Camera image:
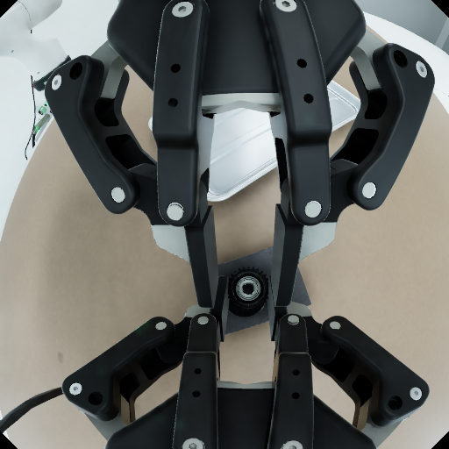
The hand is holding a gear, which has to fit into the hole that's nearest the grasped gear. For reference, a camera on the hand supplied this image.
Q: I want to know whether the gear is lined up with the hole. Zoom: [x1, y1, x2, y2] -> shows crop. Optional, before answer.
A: [190, 240, 290, 340]
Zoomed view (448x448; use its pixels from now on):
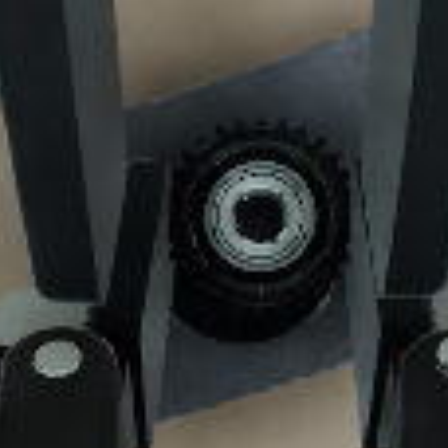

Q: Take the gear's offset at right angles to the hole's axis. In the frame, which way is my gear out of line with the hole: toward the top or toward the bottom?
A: top

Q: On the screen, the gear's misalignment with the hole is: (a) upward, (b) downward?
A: (a) upward
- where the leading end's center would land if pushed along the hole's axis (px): x=260, y=219

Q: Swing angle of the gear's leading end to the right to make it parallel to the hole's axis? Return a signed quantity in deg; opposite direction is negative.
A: -0.8

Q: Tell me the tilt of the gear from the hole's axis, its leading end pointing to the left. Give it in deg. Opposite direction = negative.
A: -0.8
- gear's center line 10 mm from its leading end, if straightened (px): x=261, y=216
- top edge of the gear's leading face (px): x=258, y=126

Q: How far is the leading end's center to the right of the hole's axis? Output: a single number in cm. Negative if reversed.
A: 0.3
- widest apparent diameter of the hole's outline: 198 px
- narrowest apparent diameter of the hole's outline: 192 px

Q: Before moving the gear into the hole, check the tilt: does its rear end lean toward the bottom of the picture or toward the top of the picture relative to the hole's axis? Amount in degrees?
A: up, 0.2°
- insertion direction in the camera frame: [0.09, 0.33, 0.94]
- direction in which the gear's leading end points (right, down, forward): [0.11, 0.33, 0.94]
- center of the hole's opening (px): x=243, y=251

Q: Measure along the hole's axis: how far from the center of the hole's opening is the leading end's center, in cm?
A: Hard to tell when looking along the axis: probably 0 to 0.6 cm. A side view would help.
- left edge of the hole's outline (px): x=144, y=252
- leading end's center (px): x=260, y=218
